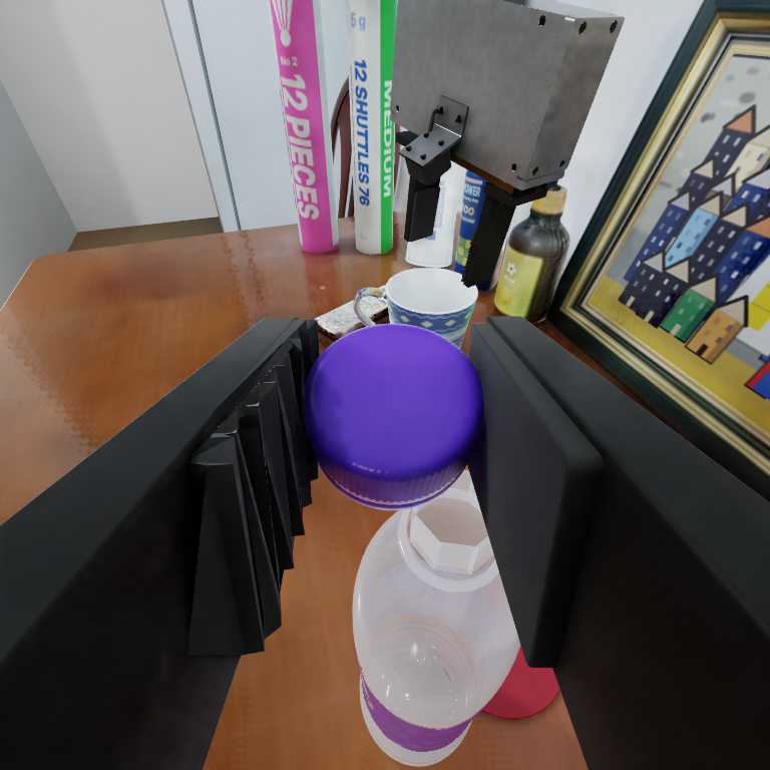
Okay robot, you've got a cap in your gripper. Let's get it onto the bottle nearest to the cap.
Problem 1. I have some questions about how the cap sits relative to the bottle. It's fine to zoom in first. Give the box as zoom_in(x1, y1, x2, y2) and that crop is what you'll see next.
zoom_in(200, 280, 590, 670)
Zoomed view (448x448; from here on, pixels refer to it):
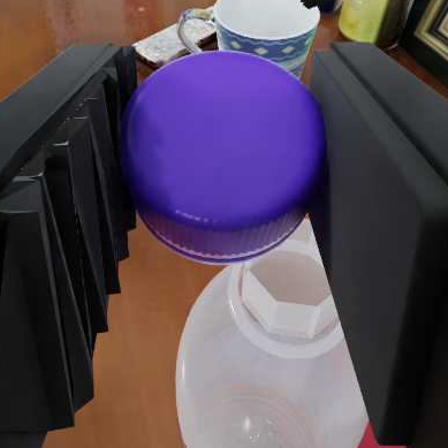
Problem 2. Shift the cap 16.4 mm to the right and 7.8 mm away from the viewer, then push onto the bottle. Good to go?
Not yet. Swing the cap's back end 2° to the left and 14° away from the viewer, pivoting on its leading end. Then make that move, and push it straight on.
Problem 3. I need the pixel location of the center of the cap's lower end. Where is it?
[221, 177]
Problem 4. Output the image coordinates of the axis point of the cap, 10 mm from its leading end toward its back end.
[222, 148]
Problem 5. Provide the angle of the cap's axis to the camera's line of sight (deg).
26
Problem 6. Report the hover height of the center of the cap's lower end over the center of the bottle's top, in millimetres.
33.4
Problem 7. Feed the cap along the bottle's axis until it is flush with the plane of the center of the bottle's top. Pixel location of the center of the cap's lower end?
[219, 278]
